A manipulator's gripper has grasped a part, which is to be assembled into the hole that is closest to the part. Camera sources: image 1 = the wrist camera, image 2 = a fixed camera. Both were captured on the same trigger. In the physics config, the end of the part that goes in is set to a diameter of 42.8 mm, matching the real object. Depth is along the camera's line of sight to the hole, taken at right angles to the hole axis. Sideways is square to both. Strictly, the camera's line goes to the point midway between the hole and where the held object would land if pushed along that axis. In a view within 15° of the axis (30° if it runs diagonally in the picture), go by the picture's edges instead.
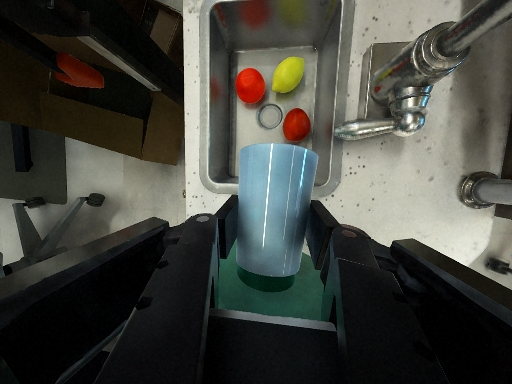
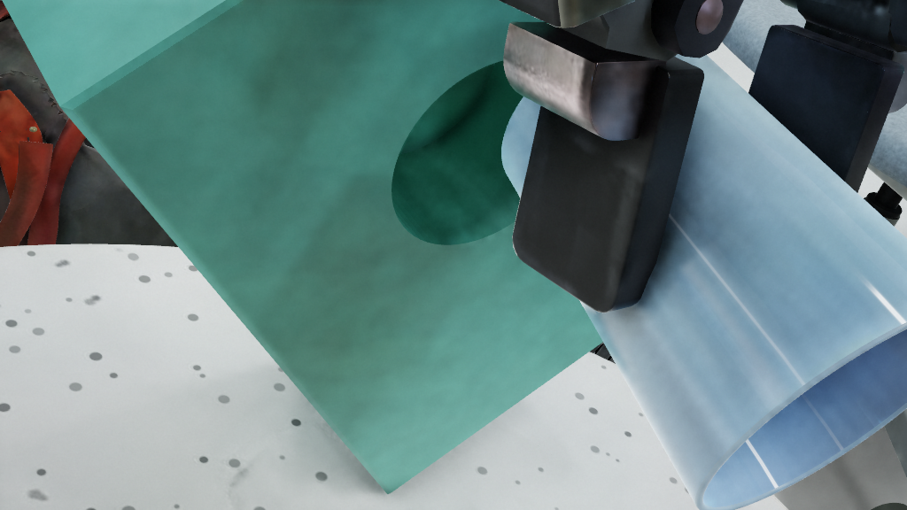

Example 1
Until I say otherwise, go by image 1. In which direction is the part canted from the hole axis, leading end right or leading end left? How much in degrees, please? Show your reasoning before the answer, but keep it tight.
Leading end at (267, 263)
50 mm back along its center line: (275, 181)
If it were straight, that would be at (277, 181)
The difference has a component of 1.9 px left
At about 1.67 px/mm, that's 1.9 / 1.67 = 1.1 mm
Its rear end leans asin(1.1 / 50) = 1° that way, so its leading end points right
Answer: right, 1 deg

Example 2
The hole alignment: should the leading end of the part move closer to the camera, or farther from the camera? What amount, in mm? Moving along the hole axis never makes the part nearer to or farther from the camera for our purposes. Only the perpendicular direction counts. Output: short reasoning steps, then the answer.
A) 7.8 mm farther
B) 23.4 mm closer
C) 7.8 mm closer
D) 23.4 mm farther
Image 1: leading end at (267, 263), hole at (265, 272)
Image 2: leading end at (595, 107), hole at (490, 156)
Let g be the gap along the axis, d the offset away from image 1's camera, and s the offset to the right in image 1
s ≈ 0.3 mm
In image 1 it looks 4.9 mm out along the axis: 0.86 g + 0.52 d = 4.9
In image 2 it looks 18.8 mm across the axis (right is positive): -0.81 d - 0.59 s = 18.8
Solving: g = 19.9 mm, d = -23.4 mm
Answer: D

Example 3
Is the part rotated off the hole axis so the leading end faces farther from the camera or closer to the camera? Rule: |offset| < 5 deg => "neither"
closer
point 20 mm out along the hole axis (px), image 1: (268, 246)
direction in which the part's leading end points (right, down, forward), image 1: [-0.11, 0.99, -0.06]
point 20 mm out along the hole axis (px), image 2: (548, 217)
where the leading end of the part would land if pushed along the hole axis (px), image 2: (531, 49)
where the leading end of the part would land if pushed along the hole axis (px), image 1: (263, 293)
